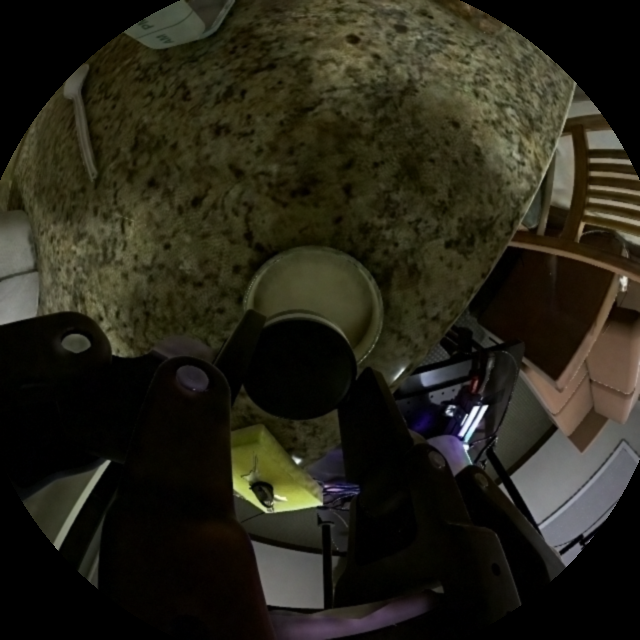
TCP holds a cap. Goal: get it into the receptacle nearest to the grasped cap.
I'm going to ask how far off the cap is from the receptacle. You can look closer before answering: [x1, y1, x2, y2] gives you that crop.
[150, 160, 450, 460]
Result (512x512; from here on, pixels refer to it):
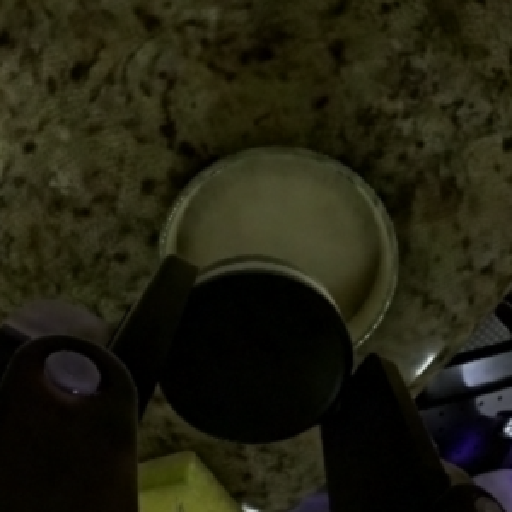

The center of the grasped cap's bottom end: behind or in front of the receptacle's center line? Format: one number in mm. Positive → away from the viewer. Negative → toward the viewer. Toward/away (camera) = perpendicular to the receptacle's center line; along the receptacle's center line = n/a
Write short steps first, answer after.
Leading end at [252, 339], receptacle at [277, 272]
Gap along the axis ≈ 34.3 mm
Pushed straight in, it lands at [259, 283]
Its miss has a component of 11.8 px away from the viewer
Scale that way ≈ 3.12 px/mm
Offset = 11.8 / 3.12 = 3.8 mm
Answer: 3.8

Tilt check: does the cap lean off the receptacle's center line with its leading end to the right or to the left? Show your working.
Leading end at [252, 339]
10 mm back along its center line: [254, 362]
If it were straight, that would be at [249, 364]
The difference has a component of 4.8 px to the right
At about 4.92 px/mm, that's 4.8 / 4.92 = 1.0 mm
Its tail end leans asin(1.0 / 10) = 6° that way, so its leading end points to the left
Answer: left

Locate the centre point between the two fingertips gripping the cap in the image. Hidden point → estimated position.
[261, 347]

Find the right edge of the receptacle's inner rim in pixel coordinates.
[391, 282]

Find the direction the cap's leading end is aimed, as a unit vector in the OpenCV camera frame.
[-0.12, -0.32, 0.94]

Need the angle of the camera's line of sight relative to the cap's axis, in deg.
28°

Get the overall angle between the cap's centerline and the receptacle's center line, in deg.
6°
